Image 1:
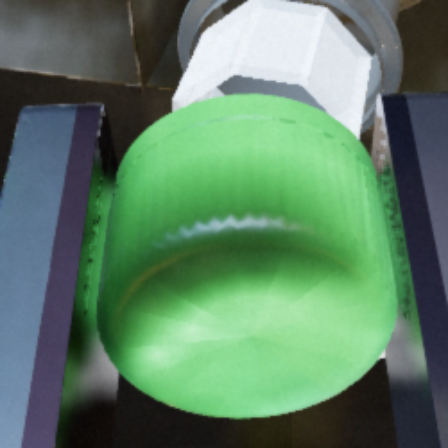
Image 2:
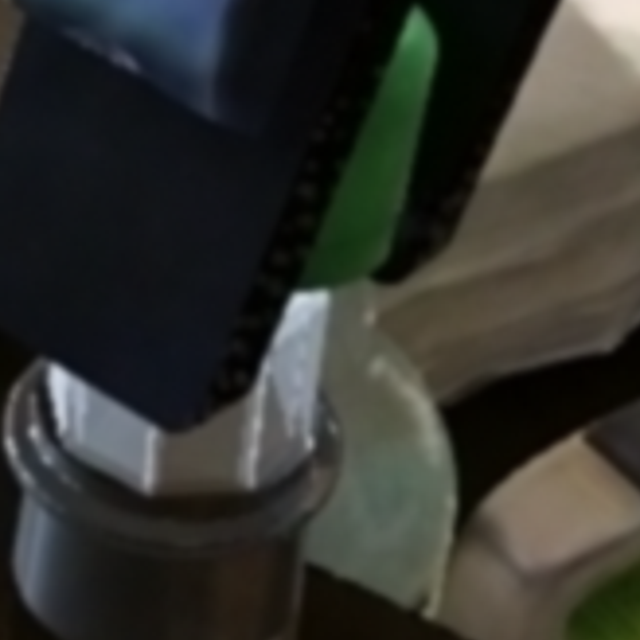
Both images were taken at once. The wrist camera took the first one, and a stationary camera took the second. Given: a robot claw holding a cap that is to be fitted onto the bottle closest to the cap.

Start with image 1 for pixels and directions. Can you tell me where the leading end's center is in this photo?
(247, 197)
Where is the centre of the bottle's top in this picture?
(263, 144)
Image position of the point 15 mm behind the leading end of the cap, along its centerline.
(249, 317)
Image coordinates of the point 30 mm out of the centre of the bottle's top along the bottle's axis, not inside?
(186, 390)
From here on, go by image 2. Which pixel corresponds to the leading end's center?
(215, 211)
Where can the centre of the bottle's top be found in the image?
(191, 272)
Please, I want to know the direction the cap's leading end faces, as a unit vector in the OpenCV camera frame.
[-0.15, 0.85, 0.50]
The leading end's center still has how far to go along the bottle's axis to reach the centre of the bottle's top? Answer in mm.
6.5 mm
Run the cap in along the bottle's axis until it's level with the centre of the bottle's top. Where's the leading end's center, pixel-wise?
(207, 282)
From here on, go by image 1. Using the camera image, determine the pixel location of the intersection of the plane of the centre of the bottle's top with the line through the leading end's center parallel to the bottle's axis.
(260, 156)
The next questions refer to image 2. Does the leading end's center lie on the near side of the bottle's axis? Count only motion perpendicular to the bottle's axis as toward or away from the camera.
Yes
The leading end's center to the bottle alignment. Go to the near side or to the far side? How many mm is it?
Far side, 1.0 mm
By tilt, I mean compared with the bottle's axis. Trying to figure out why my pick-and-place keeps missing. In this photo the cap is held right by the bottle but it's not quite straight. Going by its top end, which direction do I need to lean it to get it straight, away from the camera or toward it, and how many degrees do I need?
Toward the camera, 11.4°
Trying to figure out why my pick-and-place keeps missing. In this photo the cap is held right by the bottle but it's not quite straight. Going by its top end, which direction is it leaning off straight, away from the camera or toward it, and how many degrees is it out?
Away from the camera, 11.4°
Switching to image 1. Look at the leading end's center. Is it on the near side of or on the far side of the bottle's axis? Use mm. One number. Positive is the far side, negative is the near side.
1.6
